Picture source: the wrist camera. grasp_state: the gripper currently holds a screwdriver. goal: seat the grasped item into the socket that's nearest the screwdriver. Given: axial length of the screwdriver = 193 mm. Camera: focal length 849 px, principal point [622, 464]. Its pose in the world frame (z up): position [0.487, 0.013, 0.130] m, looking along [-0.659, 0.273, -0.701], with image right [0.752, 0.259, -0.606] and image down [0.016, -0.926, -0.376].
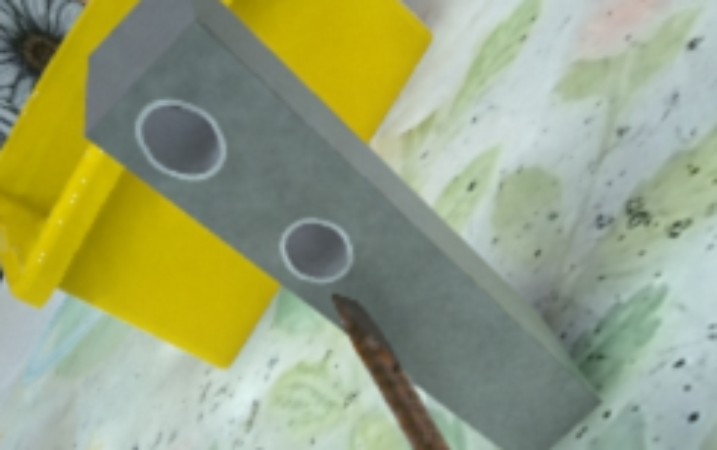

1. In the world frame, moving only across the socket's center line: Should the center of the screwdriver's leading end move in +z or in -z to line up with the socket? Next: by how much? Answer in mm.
+z, 7.4 mm
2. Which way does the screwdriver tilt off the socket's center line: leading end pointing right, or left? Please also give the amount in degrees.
left, 5°
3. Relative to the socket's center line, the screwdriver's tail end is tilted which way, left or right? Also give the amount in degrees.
right, 5°
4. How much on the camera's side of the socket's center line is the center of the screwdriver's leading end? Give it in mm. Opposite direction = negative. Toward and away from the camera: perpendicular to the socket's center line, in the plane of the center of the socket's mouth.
-8.2
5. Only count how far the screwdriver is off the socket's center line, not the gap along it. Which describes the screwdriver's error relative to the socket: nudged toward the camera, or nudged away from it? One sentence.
It's nudged away from the camera.
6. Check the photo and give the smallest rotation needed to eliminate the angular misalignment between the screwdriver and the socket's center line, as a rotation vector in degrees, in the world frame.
[-8, -9, 2]
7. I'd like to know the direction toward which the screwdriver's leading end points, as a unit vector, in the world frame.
[-0.73, 0.65, 0.21]
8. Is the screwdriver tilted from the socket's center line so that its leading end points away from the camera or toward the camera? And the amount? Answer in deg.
toward, 11°
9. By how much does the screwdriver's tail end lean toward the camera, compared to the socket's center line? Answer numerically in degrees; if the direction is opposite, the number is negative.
-11
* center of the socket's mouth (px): [317, 251]
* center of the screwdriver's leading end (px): [344, 298]
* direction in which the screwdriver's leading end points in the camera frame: [-0.51, -0.69, 0.51]
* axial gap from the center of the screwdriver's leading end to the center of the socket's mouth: 3.6 mm
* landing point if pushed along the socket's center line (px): [340, 289]
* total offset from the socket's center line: 8.3 mm
